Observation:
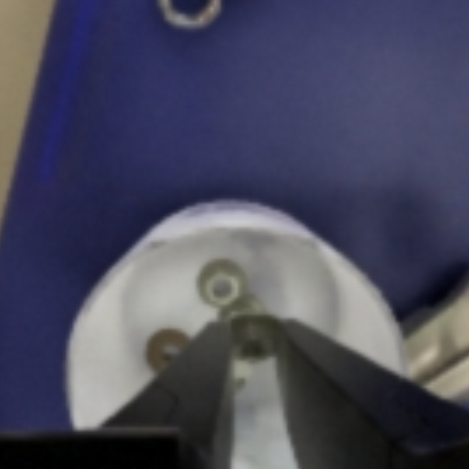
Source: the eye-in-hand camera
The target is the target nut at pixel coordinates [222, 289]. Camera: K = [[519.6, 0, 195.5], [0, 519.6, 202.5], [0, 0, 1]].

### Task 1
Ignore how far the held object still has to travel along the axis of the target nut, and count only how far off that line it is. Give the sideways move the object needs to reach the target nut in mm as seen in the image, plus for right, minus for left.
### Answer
-6 mm

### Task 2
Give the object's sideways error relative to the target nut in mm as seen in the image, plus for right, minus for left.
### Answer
+6 mm

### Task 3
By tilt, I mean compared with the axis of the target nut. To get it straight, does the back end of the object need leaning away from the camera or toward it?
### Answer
Toward the camera

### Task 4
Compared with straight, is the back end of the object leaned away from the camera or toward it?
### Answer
Away from the camera
